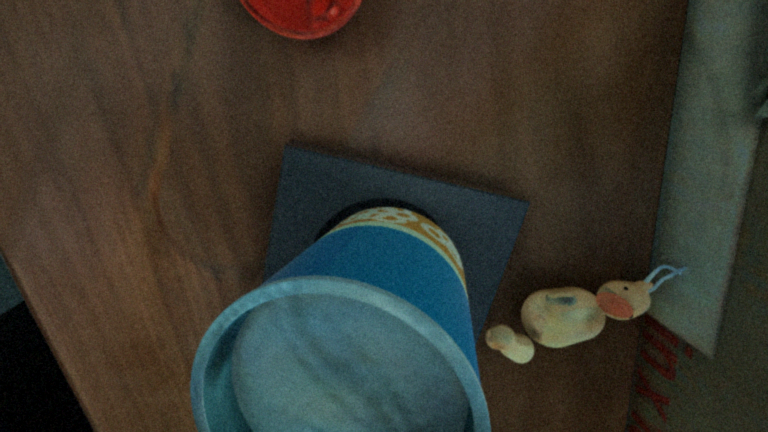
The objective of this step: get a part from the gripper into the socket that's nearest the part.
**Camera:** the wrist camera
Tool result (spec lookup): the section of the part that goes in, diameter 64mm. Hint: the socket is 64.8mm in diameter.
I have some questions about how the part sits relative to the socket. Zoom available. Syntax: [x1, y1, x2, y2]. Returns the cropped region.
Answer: [250, 92, 590, 432]
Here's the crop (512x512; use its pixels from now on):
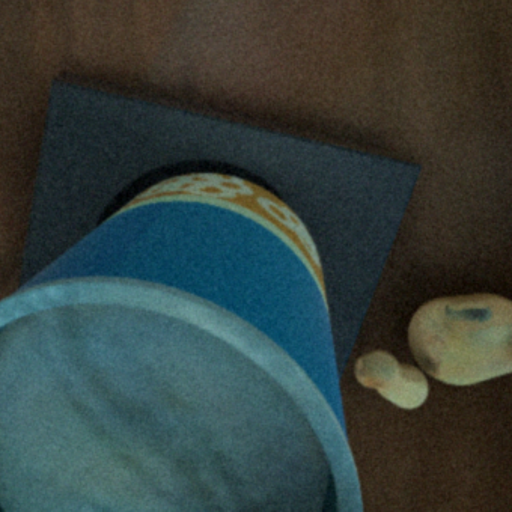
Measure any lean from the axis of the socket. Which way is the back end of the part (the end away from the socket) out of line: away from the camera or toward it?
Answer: Toward it
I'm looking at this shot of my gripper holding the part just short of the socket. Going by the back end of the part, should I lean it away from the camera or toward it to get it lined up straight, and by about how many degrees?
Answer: Away from the camera, 9°
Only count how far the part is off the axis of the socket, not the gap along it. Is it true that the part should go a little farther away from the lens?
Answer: No
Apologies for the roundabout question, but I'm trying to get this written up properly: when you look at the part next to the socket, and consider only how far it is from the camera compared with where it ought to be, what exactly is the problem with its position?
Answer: It's too far from the camera
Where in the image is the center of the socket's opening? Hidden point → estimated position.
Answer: [197, 263]
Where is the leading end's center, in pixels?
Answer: [208, 282]
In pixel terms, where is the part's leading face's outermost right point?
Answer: [321, 267]
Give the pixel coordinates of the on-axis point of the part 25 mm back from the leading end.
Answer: [191, 323]
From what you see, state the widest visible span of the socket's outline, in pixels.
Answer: 214
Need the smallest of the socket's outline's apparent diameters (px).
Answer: 192
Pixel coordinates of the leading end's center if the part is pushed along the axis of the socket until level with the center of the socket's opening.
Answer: [204, 267]
